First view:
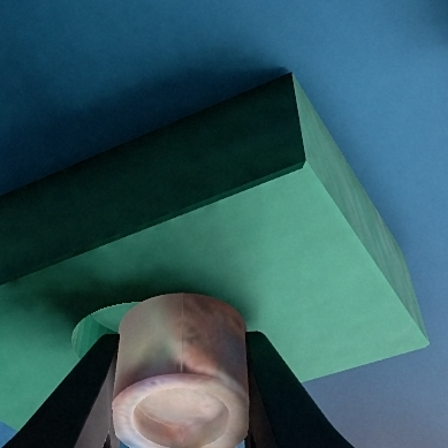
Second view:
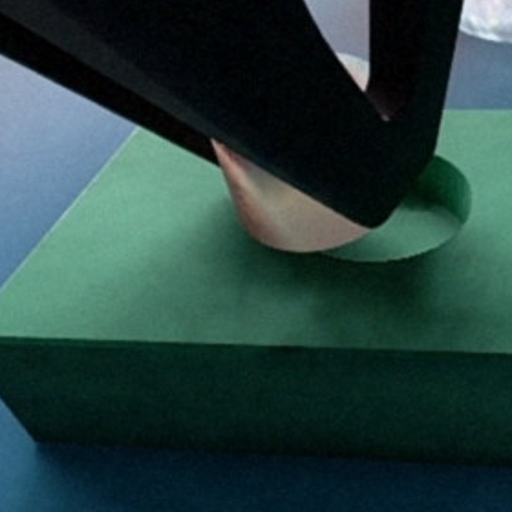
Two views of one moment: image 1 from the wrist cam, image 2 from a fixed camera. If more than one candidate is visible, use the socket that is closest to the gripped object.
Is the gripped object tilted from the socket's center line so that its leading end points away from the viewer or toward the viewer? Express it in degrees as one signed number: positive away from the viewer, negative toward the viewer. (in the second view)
3.5

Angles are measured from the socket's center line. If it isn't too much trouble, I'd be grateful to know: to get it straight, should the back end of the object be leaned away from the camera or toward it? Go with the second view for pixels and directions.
Away

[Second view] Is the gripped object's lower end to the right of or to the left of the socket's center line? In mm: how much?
left, 8.2 mm

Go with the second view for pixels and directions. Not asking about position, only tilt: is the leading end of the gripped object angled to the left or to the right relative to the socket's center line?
right

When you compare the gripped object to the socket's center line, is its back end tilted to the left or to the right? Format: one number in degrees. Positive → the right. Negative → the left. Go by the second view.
-3.8
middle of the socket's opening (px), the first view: x=150, y=345
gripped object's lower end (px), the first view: x=183, y=334
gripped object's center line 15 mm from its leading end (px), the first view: x=180, y=421
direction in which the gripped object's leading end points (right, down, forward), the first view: [-0.03, -0.54, 0.84]
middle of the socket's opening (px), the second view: x=376, y=195
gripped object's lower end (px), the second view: x=316, y=195
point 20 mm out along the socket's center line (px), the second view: x=366, y=57
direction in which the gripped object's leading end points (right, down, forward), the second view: [0.08, 0.72, 0.69]
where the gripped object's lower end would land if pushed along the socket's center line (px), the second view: x=317, y=202
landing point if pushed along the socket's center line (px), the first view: x=183, y=328

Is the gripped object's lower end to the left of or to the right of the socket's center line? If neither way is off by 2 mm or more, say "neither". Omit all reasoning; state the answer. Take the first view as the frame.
right
